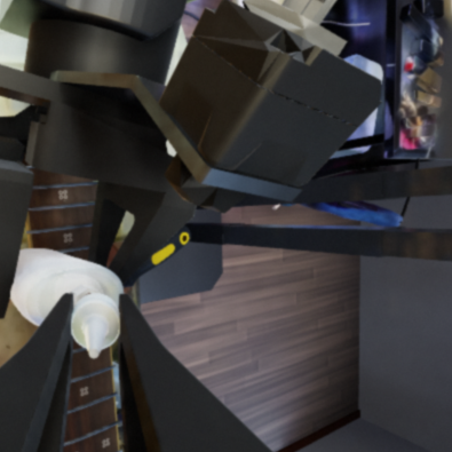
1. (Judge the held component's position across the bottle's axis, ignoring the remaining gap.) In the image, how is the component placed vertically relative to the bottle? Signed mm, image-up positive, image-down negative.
-2.6 mm
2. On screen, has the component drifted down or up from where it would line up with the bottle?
Down
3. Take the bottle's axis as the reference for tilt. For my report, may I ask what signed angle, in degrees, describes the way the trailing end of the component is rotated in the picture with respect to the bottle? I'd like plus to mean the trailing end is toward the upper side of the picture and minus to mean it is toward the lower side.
+2.6°
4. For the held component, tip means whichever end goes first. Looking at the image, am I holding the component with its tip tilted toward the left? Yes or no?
No
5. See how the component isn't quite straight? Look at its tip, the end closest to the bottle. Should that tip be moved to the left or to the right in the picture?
Left
